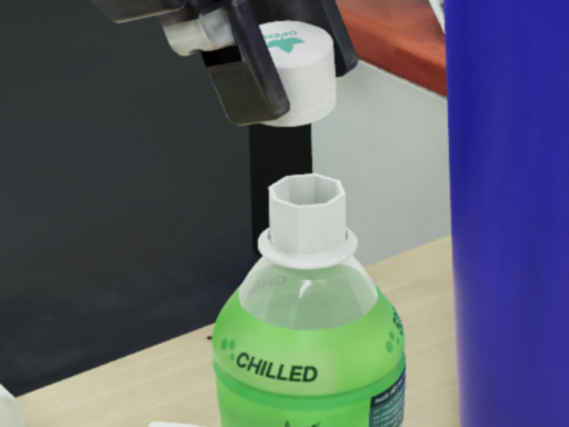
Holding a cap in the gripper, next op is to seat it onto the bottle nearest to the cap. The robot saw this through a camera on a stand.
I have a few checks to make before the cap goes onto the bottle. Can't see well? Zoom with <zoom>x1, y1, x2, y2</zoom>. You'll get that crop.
<zoom>100, 0, 390, 290</zoom>
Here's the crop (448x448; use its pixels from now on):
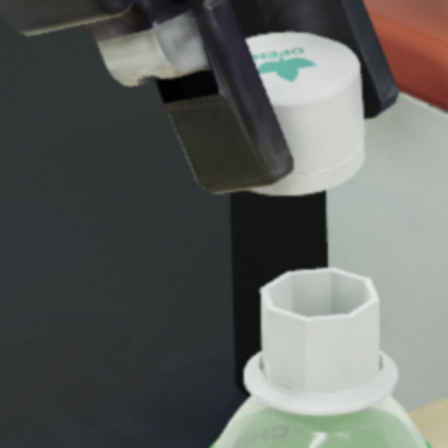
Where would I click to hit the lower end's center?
[289, 157]
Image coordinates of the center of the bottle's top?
[319, 293]
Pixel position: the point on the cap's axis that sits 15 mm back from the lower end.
[286, 91]
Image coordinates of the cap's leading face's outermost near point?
[290, 196]
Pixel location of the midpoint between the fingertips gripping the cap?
[304, 149]
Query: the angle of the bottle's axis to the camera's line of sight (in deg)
64
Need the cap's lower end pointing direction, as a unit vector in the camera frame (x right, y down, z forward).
[0.04, 0.83, 0.56]
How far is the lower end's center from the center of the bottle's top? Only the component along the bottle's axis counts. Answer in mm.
31.4 mm
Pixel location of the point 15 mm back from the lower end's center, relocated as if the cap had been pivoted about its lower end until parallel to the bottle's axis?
[288, 87]
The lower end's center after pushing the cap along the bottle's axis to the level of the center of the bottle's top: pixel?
[292, 299]
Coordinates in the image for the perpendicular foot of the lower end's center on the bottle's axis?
[317, 153]
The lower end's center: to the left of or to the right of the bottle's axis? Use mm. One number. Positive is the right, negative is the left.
-5.6
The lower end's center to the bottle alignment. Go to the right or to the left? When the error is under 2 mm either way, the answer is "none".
right
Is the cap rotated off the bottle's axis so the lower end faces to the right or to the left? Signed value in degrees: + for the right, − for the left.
1
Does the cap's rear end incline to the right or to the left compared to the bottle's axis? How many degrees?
1° left
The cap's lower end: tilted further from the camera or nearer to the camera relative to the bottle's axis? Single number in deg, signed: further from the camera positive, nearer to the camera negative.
7
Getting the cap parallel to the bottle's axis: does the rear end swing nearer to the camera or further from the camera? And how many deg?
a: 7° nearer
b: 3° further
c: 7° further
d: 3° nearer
c
